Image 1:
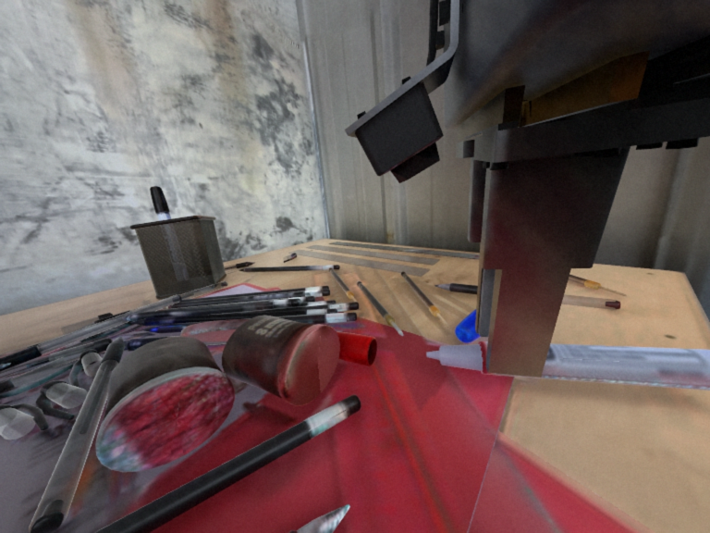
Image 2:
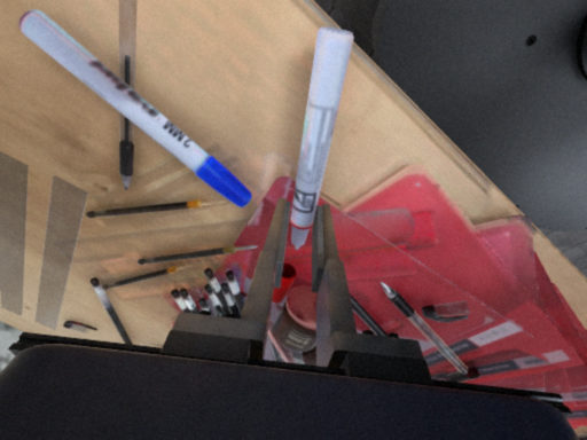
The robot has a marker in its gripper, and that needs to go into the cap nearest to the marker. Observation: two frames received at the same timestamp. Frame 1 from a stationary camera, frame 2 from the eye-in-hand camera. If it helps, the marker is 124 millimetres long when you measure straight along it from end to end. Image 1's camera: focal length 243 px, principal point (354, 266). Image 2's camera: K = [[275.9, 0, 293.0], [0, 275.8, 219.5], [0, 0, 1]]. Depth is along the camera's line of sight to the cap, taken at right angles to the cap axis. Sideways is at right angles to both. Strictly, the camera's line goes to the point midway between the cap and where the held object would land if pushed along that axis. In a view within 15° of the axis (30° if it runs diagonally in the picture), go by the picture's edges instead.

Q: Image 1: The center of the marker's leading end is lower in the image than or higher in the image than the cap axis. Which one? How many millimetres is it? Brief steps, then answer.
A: Leading end at (426, 354), cap at (372, 351)
Gap along the axis ≈ 29.7 mm
Pushed straight in, it lands at (371, 343)
Its miss has a component of 7.6 px up in the image
Scale that way ≈ 1.87 px/mm
Offset = 7.6 / 1.87 = 4.1 mm
Final answer: higher, 4.1 mm
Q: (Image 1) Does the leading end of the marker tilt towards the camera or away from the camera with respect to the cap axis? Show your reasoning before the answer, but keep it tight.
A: Leading end at (426, 354)
50 mm back along its center line: (545, 361)
If it were straight, that would be at (550, 378)
The difference has a component of 2.6 px away from the camera
At about 0.68 px/mm, that's 2.6 / 0.68 = 3.8 mm
Its rear end leans asin(3.8 / 50) = 4° that way, so its leading end points towards the camera
Final answer: towards
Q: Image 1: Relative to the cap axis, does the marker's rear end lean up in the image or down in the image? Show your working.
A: Leading end at (426, 354)
50 mm back along its center line: (545, 361)
If it were straight, that would be at (550, 378)
The difference has a component of 16.7 px up in the image
At about 2.49 px/mm, that's 16.7 / 2.49 = 6.7 mm
Its rear end leans asin(6.7 / 50) = 8° that way, so its leading end points down in the image
Final answer: up
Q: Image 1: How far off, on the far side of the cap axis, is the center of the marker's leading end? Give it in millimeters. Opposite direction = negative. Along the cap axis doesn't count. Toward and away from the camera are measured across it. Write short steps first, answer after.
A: Image 1: leading end at (426, 354), cap at (372, 351)
Image 2: leading end at (296, 248), cap at (286, 270)
Let g be the gap along the axis, d the offset away from image 1's camera, and s the offset downward in image 1
s ≈ -4.1 mm
In image 1 it looks 27.0 mm out along the axis: 0.95 g + 0.33 d = 27.0
In image 2 it looks 0.6 mm across the axis (right is positive): -0.85 d + 0.53 s = 0.6
Solving: g = 29.6 mm, d = -3.3 mm
Final answer: -3.3
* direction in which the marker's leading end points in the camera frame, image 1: [-0.95, 0.05, 0.32]
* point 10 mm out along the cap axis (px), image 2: (290, 262)
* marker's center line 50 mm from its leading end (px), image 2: (308, 188)
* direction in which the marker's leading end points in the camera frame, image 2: [-0.13, 0.75, 0.65]
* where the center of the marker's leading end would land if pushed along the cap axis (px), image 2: (285, 275)
